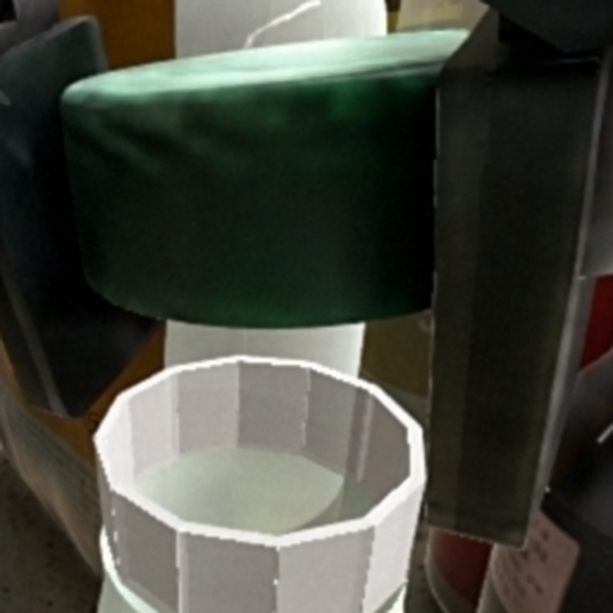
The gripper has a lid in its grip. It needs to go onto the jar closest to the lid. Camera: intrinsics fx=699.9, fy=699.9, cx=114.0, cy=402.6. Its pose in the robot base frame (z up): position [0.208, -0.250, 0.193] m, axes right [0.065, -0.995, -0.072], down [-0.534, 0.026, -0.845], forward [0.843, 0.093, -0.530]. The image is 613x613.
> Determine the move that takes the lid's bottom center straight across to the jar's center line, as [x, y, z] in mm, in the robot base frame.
[-3.3, 2.9, 0.0]
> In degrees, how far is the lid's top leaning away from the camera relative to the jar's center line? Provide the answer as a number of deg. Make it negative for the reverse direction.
2
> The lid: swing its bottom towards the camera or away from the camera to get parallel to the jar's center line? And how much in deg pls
Away, 2°
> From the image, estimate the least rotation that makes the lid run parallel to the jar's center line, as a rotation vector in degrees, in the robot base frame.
[3, -3, 0]
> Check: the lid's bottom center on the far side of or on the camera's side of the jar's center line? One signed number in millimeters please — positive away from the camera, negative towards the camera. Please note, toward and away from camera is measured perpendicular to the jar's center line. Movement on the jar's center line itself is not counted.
3.7
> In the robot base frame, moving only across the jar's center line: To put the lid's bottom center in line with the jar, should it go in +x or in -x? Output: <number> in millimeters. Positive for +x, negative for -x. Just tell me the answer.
-3.3
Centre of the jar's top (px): (254, 433)
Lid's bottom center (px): (286, 248)
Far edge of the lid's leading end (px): (287, 196)
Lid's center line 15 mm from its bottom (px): (286, 86)
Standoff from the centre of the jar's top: 20.2 mm
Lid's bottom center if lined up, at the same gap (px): (261, 261)
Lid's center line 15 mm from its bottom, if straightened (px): (296, 87)
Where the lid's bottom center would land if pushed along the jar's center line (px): (276, 416)
